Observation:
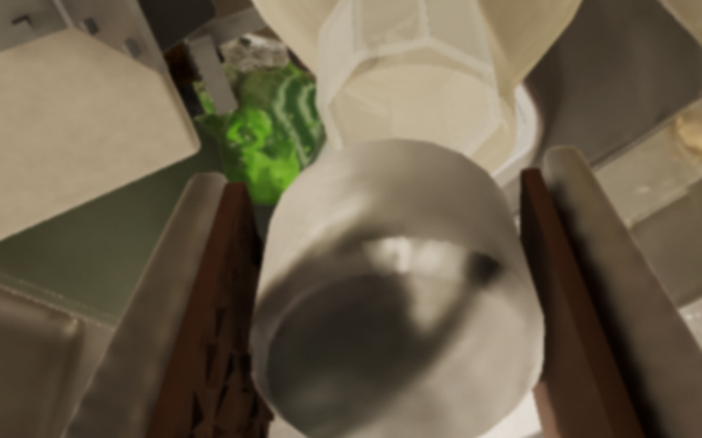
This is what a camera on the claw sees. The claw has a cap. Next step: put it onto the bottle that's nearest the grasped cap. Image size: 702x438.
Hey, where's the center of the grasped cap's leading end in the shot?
[393, 245]

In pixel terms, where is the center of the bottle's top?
[410, 114]

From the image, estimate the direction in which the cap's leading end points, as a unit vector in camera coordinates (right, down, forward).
[-0.07, -0.48, 0.87]

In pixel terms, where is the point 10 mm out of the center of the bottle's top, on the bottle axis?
[415, 169]

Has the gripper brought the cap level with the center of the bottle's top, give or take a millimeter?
No

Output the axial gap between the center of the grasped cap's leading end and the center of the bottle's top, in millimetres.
15.2

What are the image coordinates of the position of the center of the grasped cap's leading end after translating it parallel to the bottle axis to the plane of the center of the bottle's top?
[388, 156]

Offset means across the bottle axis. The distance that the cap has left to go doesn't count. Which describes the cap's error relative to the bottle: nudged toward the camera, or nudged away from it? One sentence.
It's nudged away from the camera.

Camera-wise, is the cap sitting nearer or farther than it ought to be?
farther

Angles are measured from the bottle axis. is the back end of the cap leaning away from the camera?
no

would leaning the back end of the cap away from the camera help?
yes
